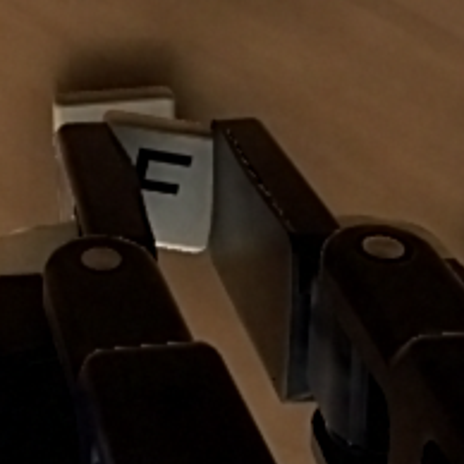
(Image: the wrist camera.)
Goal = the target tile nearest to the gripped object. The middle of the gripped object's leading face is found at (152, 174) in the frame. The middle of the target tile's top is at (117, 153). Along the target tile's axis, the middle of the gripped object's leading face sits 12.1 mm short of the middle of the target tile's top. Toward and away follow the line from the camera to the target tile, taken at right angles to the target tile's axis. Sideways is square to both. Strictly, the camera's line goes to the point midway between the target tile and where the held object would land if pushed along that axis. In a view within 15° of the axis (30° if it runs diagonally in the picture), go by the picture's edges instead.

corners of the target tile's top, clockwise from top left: (53, 101), (176, 92), (179, 205), (59, 214)
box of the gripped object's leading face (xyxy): [75, 104, 231, 242]
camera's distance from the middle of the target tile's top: 18.7 cm
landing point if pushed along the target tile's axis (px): (137, 142)
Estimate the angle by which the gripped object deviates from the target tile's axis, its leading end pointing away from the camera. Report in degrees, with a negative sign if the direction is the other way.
-2
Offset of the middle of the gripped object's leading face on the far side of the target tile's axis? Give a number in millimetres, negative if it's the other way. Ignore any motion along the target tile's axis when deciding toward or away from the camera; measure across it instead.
-0.5
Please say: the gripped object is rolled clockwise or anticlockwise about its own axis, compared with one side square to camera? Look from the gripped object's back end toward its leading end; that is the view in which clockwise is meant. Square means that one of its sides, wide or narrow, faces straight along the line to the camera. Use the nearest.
clockwise
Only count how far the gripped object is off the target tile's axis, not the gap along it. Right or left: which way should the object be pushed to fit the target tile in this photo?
It should be pushed to the left.
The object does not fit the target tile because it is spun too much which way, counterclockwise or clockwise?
clockwise
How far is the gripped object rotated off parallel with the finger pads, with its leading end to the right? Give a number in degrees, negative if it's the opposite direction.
0
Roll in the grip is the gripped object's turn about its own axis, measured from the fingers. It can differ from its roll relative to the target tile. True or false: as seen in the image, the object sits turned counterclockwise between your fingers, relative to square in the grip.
False
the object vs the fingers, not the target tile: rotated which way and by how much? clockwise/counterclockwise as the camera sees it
clockwise, 12°
